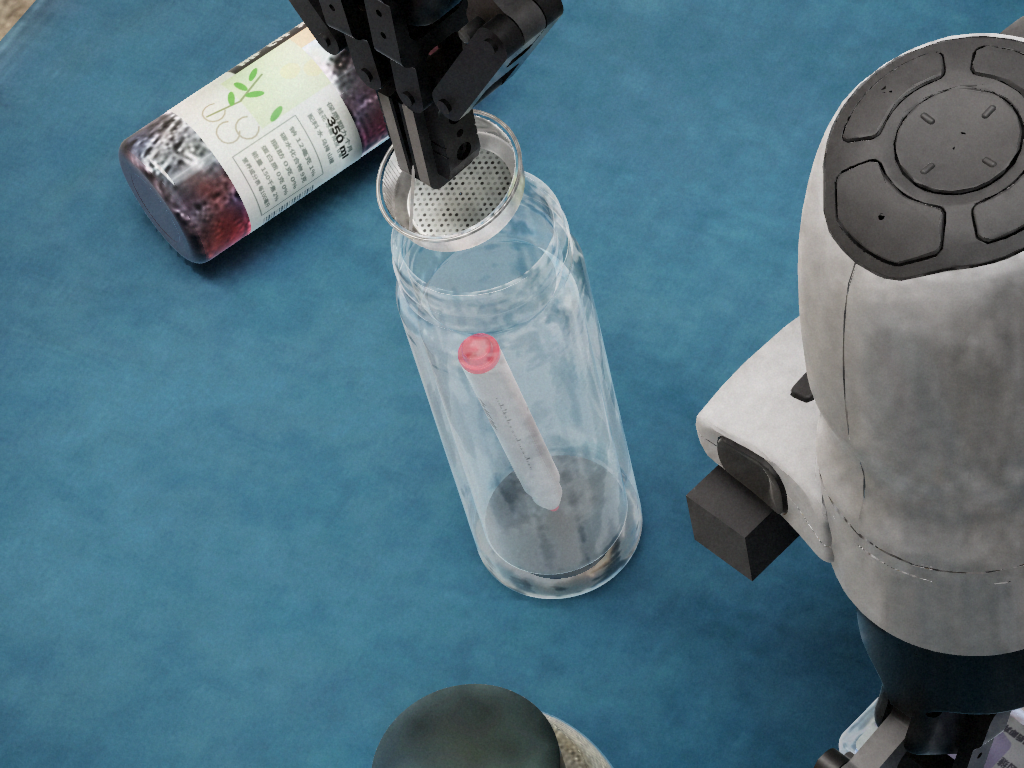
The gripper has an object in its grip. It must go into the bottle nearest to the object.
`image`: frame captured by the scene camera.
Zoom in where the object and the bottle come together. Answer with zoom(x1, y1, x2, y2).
zoom(300, 40, 620, 360)
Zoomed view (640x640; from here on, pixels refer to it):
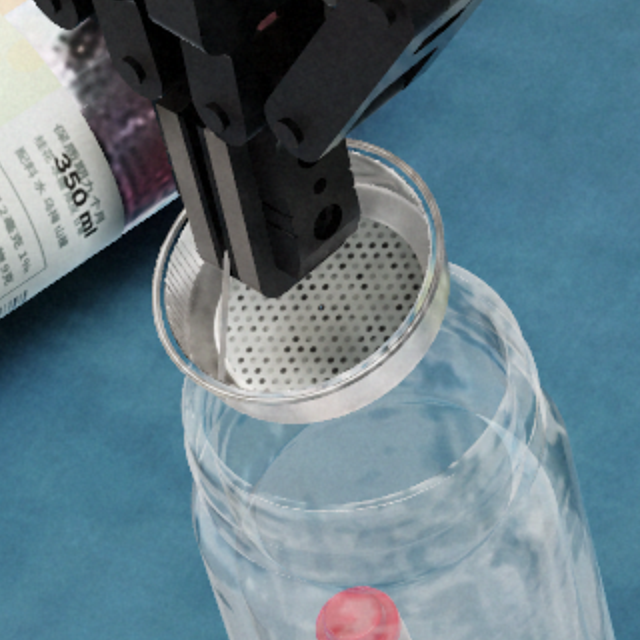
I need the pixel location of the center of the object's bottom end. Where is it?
[322, 309]
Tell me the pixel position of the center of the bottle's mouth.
[352, 378]
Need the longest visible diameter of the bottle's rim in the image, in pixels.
316
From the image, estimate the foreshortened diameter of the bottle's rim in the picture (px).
235
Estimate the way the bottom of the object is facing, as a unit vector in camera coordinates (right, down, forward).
[0.30, 0.43, 0.85]
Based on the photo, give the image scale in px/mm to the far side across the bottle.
4.4
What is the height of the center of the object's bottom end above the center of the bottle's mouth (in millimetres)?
13.7
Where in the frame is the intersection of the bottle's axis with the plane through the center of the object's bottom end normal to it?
[337, 325]
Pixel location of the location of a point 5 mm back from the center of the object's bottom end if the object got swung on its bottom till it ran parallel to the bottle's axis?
[316, 289]
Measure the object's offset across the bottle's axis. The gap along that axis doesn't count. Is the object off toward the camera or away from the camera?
away from the camera
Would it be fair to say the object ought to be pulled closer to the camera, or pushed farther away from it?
pulled
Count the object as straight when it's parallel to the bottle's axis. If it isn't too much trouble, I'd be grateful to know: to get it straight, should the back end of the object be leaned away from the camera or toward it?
Away
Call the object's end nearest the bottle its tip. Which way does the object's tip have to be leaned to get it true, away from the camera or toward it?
Toward
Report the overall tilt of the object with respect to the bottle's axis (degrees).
13
